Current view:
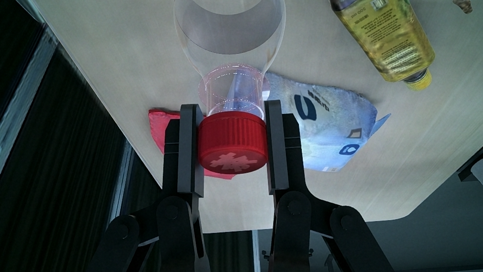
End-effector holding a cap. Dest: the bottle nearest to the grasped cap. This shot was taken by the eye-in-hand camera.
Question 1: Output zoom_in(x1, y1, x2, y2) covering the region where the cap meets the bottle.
zoom_in(160, 60, 270, 170)
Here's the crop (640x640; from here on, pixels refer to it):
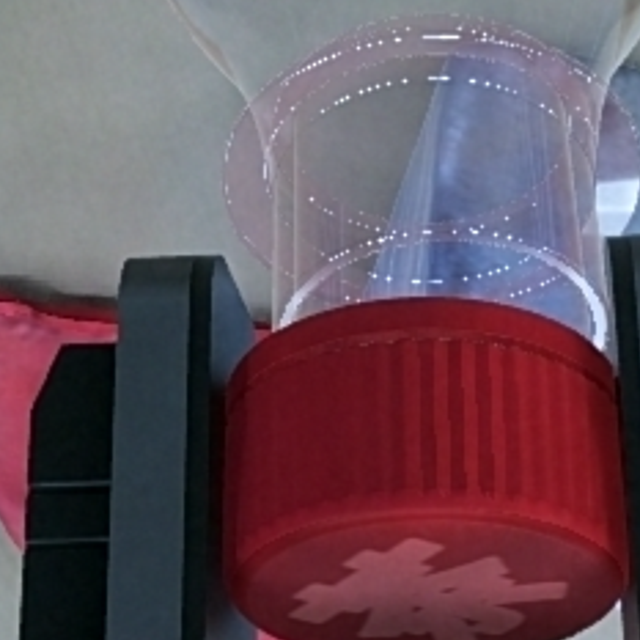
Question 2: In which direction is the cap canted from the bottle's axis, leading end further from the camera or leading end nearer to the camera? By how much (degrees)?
nearer, 6°
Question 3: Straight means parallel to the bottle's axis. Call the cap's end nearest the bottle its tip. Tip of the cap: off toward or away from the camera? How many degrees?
Toward, 6°
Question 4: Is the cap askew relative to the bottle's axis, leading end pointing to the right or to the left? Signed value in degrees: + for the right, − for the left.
1
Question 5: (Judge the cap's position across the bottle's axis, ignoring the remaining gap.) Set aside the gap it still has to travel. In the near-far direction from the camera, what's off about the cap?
It's too far from the camera.
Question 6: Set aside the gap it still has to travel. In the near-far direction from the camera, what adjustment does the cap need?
Move it nearer the camera.
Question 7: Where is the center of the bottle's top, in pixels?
(442, 339)
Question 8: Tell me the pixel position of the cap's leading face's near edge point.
(416, 294)
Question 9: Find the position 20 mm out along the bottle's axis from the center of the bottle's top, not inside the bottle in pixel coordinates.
(454, 576)
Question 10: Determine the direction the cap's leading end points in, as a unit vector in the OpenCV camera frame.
[-0.03, -0.88, 0.47]
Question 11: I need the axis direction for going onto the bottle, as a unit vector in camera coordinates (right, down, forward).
[-0.05, -0.83, 0.56]
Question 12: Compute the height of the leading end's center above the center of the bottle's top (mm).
2.3 mm
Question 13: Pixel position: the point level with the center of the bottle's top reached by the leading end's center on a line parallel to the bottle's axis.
(422, 375)
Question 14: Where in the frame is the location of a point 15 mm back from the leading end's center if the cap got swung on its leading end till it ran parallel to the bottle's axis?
(430, 574)
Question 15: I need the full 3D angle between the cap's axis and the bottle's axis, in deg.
6°
